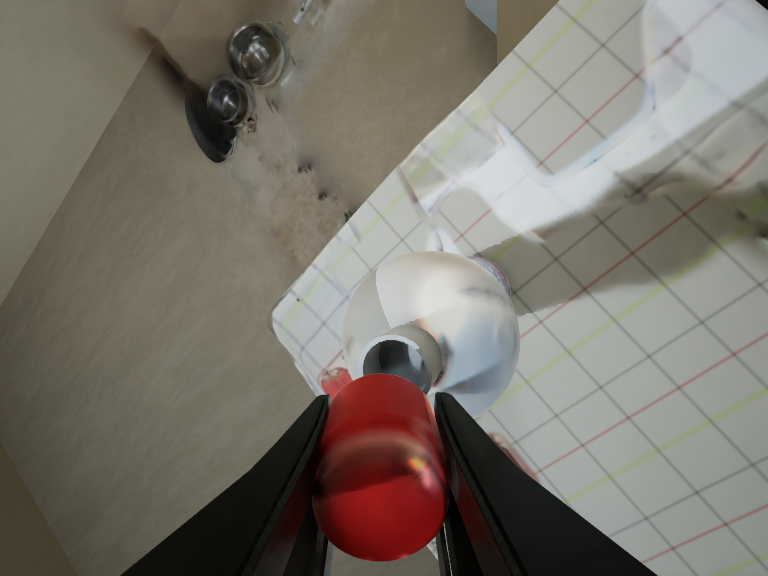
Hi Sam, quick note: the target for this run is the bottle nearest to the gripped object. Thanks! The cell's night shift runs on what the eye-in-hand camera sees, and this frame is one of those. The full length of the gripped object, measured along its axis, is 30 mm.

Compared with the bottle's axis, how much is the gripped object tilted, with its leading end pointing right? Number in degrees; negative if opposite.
-19.6

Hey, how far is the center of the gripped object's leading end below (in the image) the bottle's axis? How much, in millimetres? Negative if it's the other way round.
9.7

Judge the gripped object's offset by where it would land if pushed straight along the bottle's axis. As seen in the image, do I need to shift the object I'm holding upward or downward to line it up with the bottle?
upward
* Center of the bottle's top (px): x=393, y=372
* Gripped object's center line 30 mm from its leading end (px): x=381, y=509
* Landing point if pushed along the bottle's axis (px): x=394, y=404
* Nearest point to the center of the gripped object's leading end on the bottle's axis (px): x=380, y=386
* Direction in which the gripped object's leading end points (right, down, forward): [-0.01, -0.16, 0.99]
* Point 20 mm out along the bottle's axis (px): x=368, y=398
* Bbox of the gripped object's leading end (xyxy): [327, 371, 434, 470]
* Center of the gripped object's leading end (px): x=381, y=422

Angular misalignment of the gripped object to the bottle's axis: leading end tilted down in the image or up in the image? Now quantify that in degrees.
Up, 3.9°

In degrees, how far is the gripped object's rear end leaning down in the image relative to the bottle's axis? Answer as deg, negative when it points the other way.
3.9
